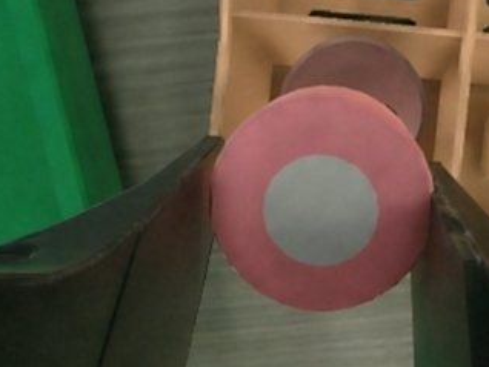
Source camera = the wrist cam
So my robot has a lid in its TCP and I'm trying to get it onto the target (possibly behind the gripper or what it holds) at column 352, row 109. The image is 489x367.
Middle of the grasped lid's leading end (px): x=326, y=183
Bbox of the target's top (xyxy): [278, 36, 426, 183]
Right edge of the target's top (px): x=427, y=109
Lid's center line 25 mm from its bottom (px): x=320, y=211
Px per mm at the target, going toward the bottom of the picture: 3.6
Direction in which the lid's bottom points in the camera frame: [-0.01, -0.21, 0.98]
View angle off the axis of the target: 8 degrees
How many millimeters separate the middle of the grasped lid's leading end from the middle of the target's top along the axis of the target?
Unclear when looking along the axis: about 18 to 37 mm. A side view would settle it.
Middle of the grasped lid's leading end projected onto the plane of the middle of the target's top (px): x=336, y=184
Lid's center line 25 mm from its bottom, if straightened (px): x=315, y=182
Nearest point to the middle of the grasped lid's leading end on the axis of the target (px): x=345, y=92
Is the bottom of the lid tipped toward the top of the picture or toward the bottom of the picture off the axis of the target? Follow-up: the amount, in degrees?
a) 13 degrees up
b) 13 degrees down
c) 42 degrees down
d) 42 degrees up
a
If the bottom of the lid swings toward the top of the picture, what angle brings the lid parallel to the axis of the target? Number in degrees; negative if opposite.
-13
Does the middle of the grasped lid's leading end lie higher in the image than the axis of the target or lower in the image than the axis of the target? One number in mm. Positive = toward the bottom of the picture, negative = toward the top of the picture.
20.8
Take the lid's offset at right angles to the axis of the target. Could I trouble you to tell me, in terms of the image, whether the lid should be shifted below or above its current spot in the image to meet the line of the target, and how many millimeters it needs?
Above, 20.8 mm
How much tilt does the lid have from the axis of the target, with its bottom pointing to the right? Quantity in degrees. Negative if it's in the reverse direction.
-2
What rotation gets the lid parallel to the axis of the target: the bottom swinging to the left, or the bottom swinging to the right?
Right
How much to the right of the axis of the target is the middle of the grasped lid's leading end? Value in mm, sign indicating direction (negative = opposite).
-4.4
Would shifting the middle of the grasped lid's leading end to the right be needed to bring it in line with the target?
Yes
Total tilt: 13 degrees
